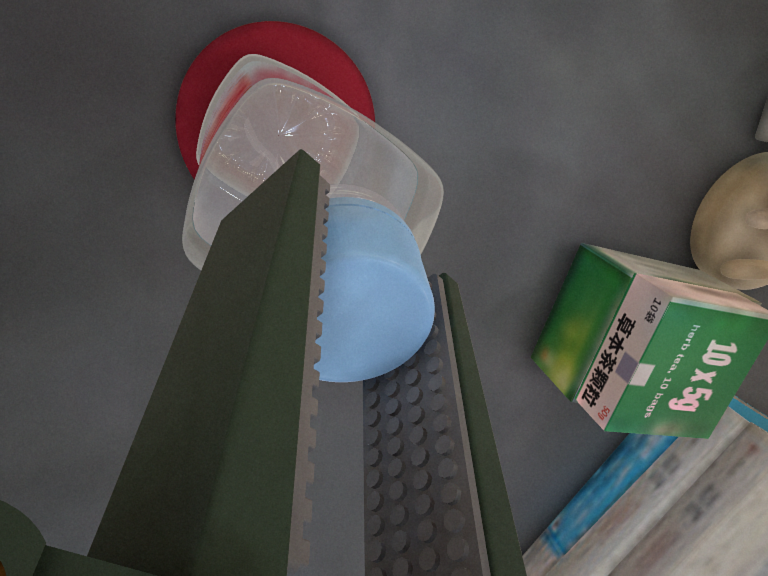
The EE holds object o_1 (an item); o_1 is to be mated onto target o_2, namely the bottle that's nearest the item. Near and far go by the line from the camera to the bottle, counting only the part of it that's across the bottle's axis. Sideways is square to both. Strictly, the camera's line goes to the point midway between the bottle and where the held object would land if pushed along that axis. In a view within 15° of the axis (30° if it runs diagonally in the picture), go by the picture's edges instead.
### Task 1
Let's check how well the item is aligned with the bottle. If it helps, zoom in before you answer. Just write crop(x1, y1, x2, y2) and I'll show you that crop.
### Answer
crop(150, 130, 480, 460)
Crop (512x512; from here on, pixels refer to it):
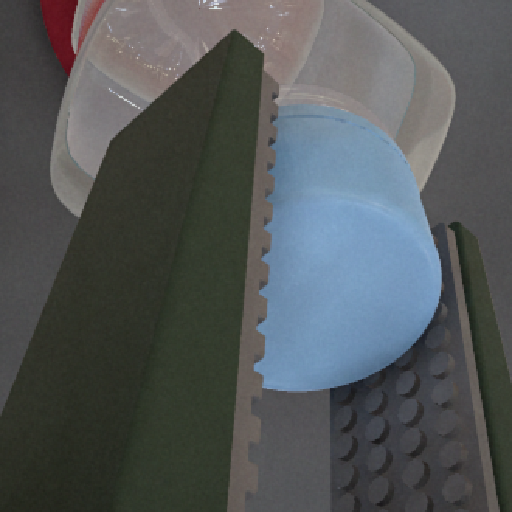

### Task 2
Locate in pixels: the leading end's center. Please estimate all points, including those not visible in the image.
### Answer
(297, 208)

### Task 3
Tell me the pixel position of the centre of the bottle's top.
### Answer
(293, 203)

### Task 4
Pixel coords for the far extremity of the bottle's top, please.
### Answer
(338, 296)

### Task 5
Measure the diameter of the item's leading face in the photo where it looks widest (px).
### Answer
241 px

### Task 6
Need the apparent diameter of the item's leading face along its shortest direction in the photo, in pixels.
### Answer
195 px

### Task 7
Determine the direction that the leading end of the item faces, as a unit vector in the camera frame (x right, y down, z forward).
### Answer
[-0.15, -0.61, 0.78]

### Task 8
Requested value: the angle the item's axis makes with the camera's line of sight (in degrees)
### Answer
36°

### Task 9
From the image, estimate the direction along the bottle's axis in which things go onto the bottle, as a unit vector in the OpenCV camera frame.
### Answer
[-0.25, -0.42, 0.87]

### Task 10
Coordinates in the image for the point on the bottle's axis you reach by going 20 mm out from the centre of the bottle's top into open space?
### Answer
(323, 267)

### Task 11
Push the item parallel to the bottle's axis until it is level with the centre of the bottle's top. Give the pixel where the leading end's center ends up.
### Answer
(287, 188)

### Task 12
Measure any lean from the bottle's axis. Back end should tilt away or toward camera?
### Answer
toward

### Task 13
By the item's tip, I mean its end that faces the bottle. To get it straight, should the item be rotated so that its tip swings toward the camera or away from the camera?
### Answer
Away from the camera

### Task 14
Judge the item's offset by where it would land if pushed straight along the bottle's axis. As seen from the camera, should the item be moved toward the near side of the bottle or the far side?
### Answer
far
